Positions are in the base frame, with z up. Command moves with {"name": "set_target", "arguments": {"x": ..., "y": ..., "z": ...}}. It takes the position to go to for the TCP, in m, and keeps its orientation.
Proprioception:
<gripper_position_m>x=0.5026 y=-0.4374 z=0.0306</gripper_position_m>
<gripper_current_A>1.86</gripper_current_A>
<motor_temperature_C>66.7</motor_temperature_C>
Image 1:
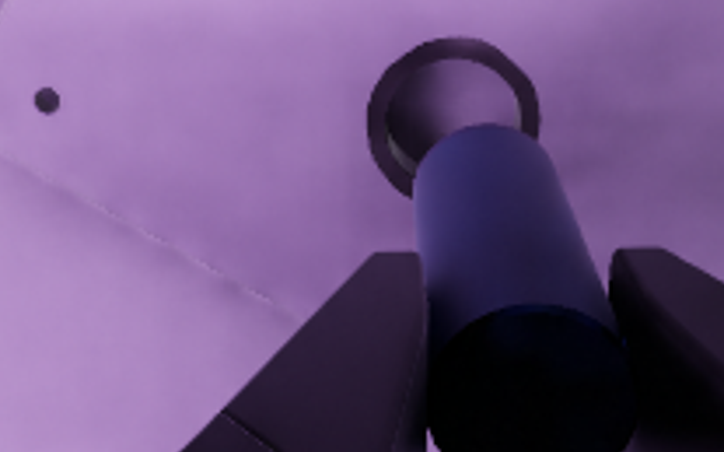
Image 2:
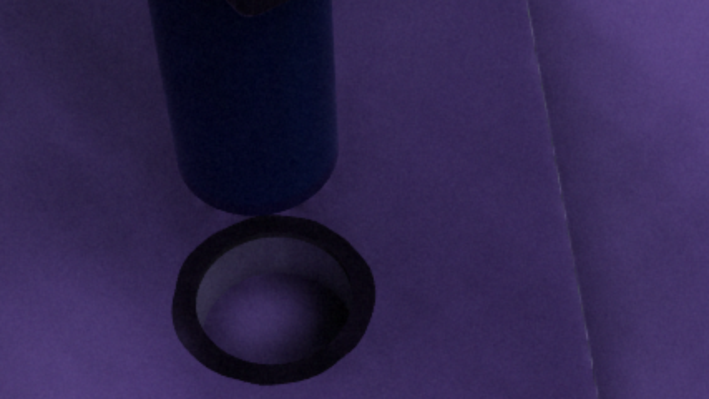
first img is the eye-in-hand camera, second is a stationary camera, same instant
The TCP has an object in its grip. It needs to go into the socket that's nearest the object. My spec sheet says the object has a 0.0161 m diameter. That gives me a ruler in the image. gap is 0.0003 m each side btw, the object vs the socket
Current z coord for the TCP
0.0306 m
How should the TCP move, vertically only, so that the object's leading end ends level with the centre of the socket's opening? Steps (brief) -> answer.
Now at x=0.5026 y=-0.4374 z=0.0306
Move by x=0.0000 y=0.0000 z=-0.0222
x: 0.5026 + 0.0000 = 0.5026
y: -0.4374 + 0.0000 = -0.4374
z: 0.0306 - 0.0222 = 0.0084
Answer: {"name": "set_target", "arguments": {"x": 0.5026, "y": -0.4374, "z": 0.0084}}
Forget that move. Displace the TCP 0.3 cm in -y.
{"name": "set_target", "arguments": {"x": 0.5026, "y": -0.4404, "z": 0.0306}}
